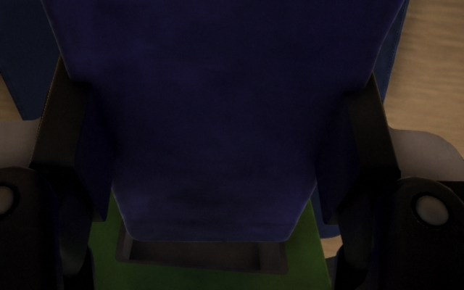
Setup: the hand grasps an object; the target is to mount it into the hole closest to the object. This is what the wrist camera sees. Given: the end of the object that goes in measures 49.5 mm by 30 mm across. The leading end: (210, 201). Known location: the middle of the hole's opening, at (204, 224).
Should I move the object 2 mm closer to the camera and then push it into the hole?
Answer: Not yet. That move goes the wrong way. Swing the object's back end 4 degrees right and 15 degrees farther from the camera, pivoting on its leading end. Shift the object 2 mm farther from the camera. Then slide it straight in.
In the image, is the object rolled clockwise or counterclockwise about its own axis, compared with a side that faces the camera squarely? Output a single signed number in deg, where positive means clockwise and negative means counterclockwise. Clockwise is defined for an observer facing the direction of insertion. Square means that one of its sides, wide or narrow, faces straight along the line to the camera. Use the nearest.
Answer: -2
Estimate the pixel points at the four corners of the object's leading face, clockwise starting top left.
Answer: (145, 162), (274, 165), (282, 244), (135, 243)
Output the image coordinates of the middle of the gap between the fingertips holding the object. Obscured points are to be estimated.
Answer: (217, 44)
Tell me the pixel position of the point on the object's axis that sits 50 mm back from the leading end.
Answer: (215, 98)
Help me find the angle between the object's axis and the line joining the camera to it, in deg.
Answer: 27 degrees
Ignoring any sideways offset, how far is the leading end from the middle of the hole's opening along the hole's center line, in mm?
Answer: 14 mm
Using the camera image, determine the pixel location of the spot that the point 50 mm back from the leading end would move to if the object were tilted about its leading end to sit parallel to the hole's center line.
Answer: (237, 67)
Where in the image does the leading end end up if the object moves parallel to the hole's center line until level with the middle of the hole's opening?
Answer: (204, 228)
